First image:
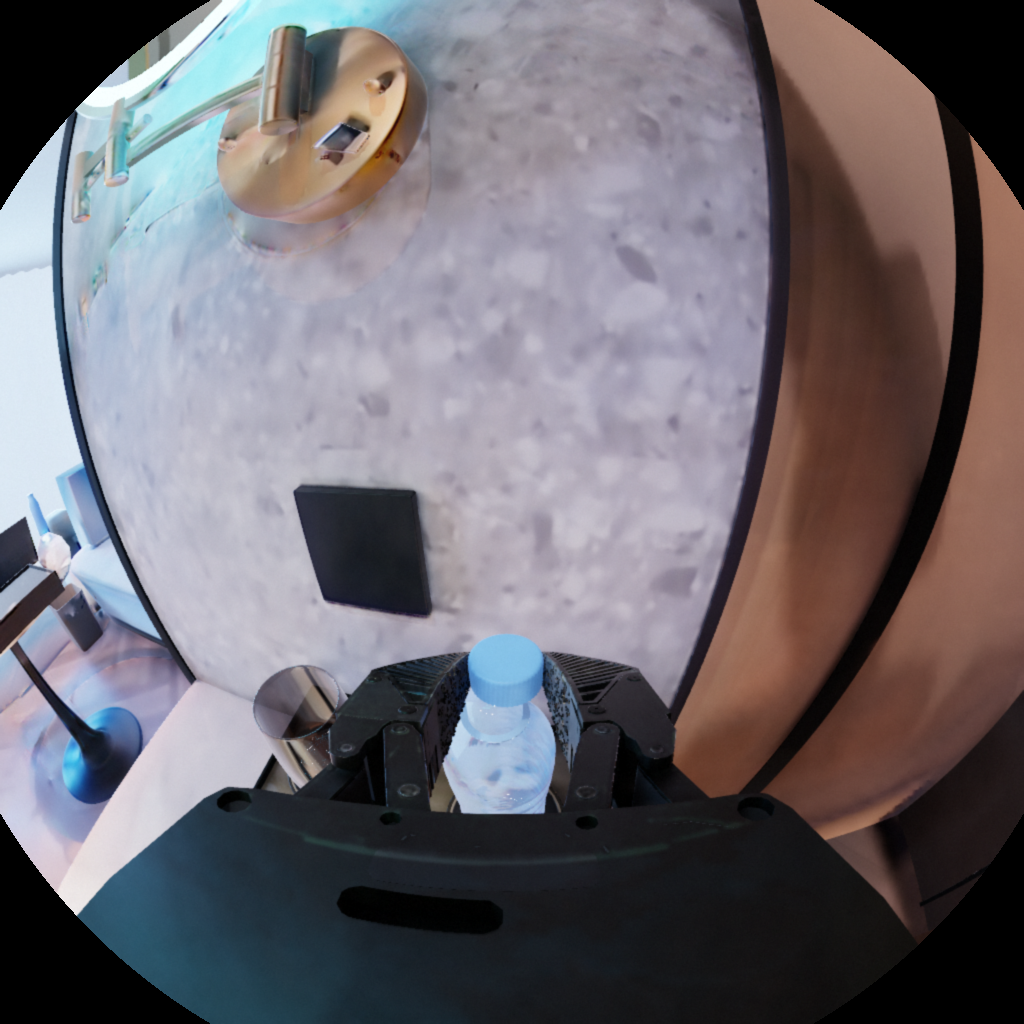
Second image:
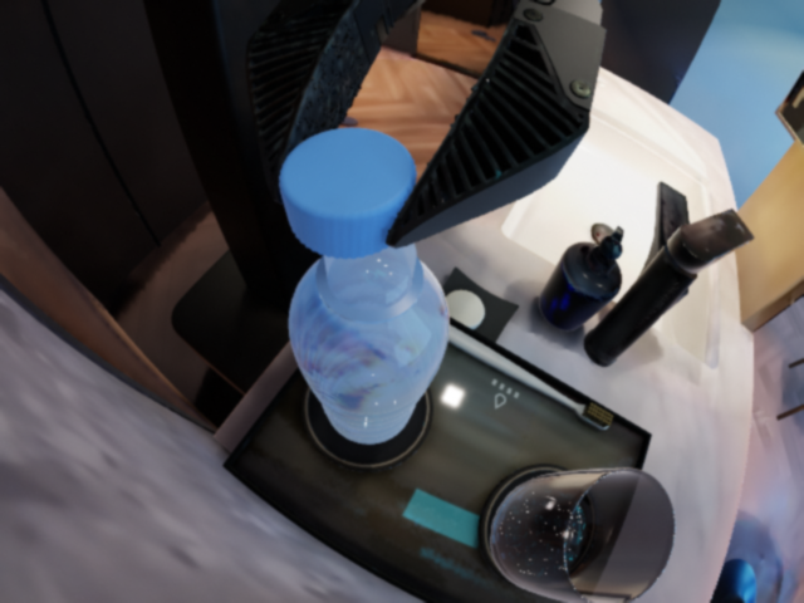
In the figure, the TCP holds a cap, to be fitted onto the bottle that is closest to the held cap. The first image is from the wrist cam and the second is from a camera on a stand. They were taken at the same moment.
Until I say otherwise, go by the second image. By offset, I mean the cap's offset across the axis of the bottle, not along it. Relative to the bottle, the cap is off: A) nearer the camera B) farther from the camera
B

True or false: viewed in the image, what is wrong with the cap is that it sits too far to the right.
False

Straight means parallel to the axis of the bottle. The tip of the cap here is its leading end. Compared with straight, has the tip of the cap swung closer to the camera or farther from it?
farther
